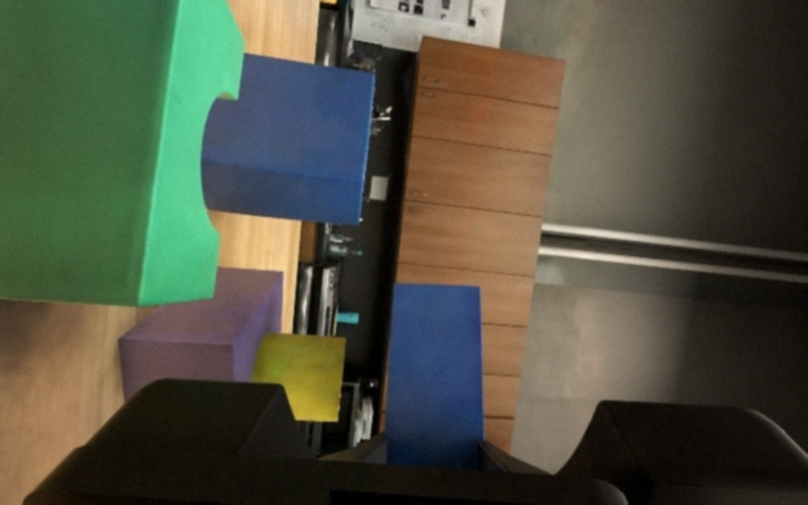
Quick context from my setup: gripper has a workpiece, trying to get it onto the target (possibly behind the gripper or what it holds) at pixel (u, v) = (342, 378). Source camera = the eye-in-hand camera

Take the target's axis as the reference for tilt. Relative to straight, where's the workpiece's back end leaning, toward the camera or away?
It's leaning toward the camera.
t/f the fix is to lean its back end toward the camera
false
